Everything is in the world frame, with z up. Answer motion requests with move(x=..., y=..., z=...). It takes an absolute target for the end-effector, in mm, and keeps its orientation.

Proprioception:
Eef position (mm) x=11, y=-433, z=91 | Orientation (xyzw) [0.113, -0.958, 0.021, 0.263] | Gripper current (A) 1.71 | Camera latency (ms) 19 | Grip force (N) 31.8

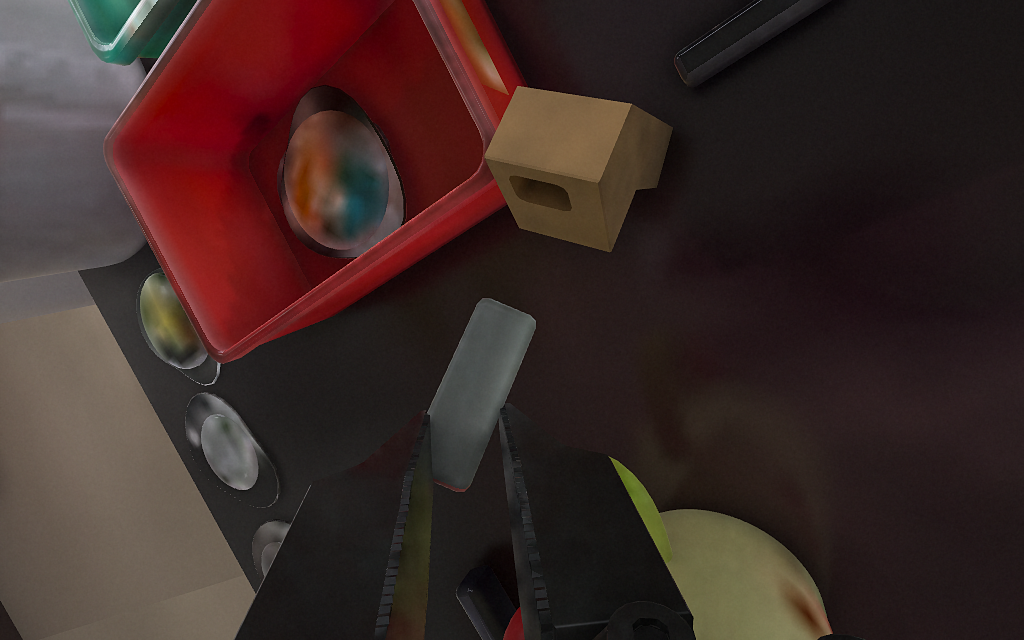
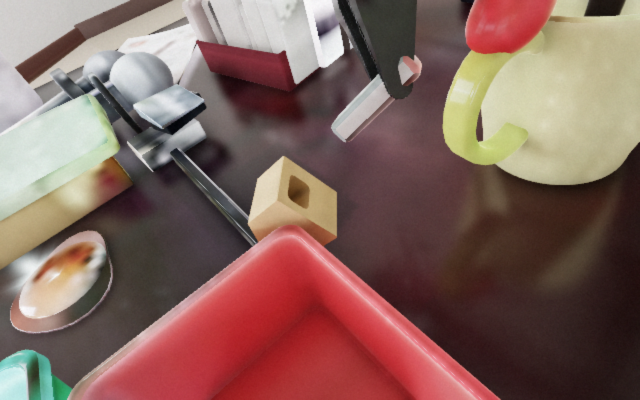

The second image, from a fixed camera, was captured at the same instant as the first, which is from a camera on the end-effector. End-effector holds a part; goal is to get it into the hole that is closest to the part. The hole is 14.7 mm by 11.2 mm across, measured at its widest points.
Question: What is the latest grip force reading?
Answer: 31.8 N
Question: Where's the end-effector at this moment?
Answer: x=11, y=-433, z=91
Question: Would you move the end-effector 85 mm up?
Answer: move(x=11, y=-433, z=176)
